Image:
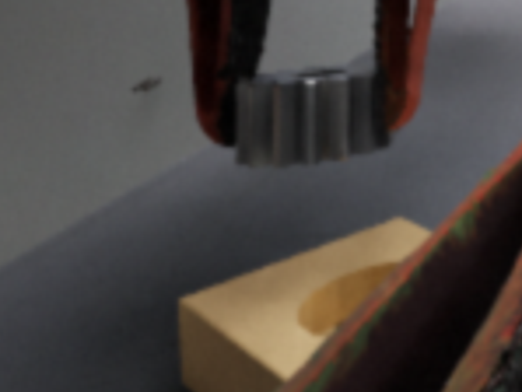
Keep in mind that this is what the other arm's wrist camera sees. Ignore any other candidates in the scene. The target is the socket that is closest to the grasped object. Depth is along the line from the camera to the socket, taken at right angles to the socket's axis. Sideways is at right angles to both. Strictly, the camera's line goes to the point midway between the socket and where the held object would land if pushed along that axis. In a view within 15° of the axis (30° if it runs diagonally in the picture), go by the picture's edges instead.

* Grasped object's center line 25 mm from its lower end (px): (318, 74)
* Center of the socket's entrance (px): (381, 296)
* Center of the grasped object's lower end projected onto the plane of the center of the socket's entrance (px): (321, 262)
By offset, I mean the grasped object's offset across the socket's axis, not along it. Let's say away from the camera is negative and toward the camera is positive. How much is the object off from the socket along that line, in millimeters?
-31.9 mm
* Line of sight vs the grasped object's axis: 79.2°
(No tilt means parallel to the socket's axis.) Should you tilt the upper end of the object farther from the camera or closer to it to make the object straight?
closer
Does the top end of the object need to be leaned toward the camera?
Yes
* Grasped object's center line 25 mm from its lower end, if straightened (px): (315, 77)
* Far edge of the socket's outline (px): (379, 264)
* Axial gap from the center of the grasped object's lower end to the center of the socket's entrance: 38.0 mm
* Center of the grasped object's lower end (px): (317, 151)
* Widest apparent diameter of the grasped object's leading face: 159 px
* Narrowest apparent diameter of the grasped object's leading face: 25 px
